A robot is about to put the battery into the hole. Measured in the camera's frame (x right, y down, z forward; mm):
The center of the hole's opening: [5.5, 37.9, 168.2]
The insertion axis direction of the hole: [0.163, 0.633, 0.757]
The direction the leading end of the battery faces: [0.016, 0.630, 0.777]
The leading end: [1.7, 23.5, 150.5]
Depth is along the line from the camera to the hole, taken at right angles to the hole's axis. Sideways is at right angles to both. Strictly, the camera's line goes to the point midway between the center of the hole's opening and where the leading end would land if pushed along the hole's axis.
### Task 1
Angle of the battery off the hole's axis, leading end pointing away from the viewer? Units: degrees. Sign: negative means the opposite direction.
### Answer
3
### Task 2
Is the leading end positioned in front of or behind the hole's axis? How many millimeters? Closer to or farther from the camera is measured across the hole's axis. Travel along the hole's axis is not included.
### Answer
0 mm
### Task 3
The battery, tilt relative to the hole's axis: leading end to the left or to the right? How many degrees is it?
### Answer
Left, 8°
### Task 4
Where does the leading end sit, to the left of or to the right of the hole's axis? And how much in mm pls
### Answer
0 mm
